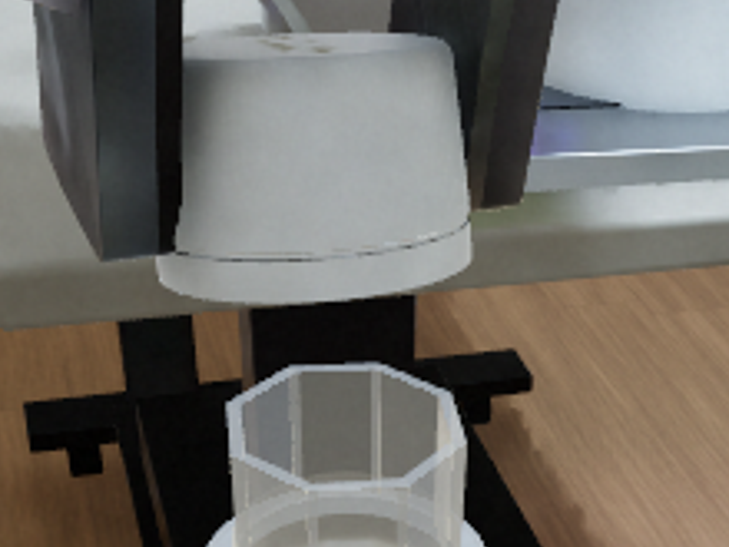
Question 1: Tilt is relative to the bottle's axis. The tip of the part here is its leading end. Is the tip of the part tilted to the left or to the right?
The tip is tilted to the right.
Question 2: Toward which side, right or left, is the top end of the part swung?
left
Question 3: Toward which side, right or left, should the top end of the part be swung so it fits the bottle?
right
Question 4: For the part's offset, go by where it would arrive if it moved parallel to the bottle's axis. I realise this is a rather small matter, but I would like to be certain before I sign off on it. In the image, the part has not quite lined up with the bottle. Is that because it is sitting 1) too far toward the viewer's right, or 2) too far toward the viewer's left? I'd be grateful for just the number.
2
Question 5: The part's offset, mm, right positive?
-2.6 mm
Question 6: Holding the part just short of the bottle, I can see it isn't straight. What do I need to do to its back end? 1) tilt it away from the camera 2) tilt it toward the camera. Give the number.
2
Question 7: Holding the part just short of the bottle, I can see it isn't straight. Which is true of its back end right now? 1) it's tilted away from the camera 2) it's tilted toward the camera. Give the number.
1
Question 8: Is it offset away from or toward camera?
Away
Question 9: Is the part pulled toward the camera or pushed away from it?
pushed
